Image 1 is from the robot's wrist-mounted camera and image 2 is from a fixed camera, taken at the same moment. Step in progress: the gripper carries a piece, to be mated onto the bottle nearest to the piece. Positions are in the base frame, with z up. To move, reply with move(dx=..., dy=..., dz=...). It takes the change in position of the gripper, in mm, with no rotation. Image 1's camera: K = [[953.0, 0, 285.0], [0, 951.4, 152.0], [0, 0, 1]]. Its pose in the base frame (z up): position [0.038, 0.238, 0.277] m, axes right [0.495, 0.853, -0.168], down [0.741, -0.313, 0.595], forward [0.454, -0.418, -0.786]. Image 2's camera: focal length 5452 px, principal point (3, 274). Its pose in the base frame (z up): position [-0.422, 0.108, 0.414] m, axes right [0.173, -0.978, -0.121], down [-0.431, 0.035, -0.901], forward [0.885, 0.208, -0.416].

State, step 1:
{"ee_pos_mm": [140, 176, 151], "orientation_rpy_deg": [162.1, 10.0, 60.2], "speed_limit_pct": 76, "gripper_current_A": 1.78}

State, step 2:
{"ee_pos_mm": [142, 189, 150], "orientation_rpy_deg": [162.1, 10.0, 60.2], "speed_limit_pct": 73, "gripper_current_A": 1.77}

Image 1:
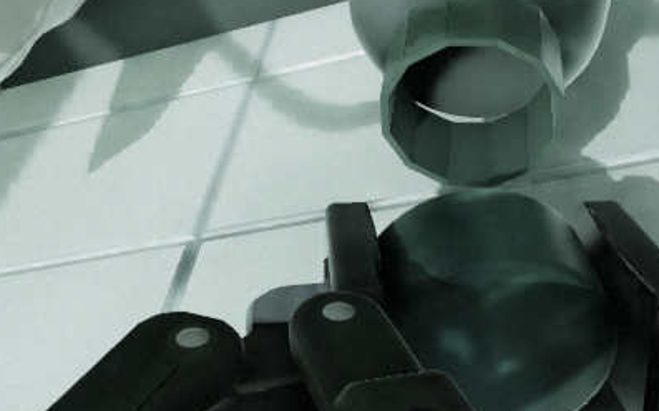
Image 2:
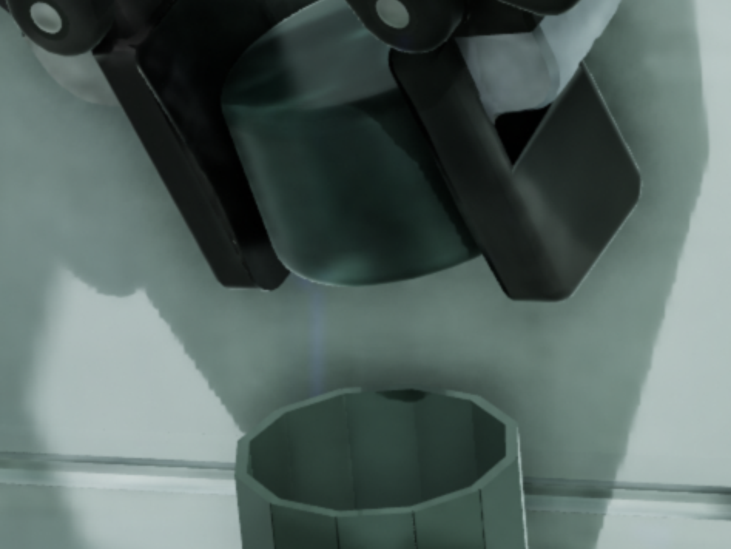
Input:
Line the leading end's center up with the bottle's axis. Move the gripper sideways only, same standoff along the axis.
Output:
move(dx=-17, dy=7, dz=0)

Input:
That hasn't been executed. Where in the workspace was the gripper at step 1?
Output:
[140, 176, 151]
